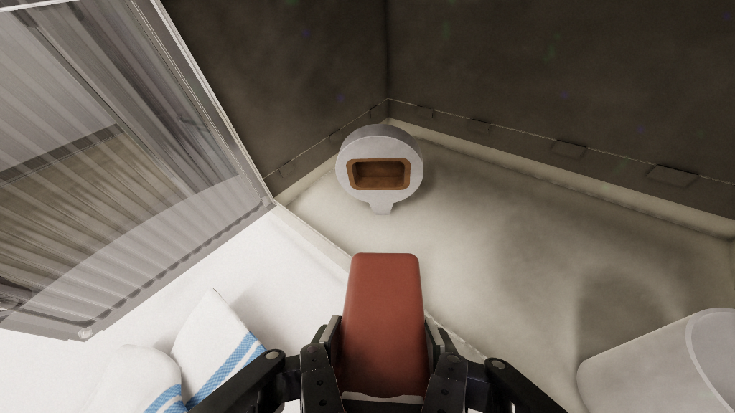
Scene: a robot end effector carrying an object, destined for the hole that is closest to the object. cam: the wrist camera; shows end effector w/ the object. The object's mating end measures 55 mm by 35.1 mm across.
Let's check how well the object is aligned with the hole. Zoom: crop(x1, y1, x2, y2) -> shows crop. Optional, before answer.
crop(210, 13, 610, 413)
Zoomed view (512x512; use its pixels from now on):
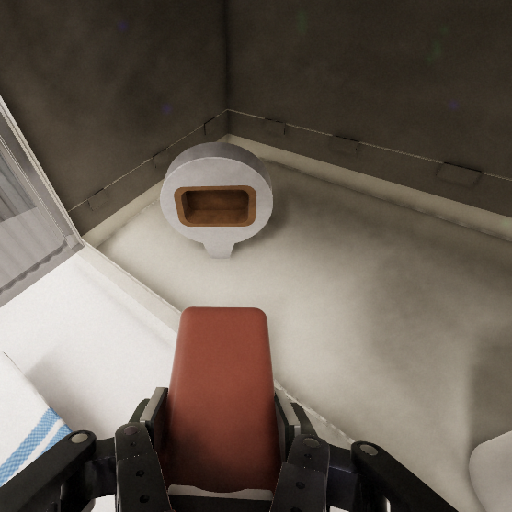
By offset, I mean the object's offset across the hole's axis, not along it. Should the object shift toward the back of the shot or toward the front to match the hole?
Toward the front
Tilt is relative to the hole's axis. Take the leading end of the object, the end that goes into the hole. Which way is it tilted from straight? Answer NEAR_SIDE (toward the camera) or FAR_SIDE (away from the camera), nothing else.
FAR_SIDE
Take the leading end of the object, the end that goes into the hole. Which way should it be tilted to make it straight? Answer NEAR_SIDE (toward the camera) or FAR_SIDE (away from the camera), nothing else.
NEAR_SIDE
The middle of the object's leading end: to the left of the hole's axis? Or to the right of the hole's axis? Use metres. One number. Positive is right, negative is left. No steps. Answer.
+0.0131
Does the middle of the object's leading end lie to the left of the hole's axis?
No
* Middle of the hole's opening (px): (215, 207)
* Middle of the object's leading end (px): (223, 317)
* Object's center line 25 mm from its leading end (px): (222, 352)
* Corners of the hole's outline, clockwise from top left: (179, 190), (249, 189), (248, 223), (186, 223)
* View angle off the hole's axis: 41°
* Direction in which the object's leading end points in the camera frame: [0.08, -0.68, 0.73]
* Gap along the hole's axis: 0.0999 m
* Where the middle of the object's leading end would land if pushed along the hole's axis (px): (229, 217)
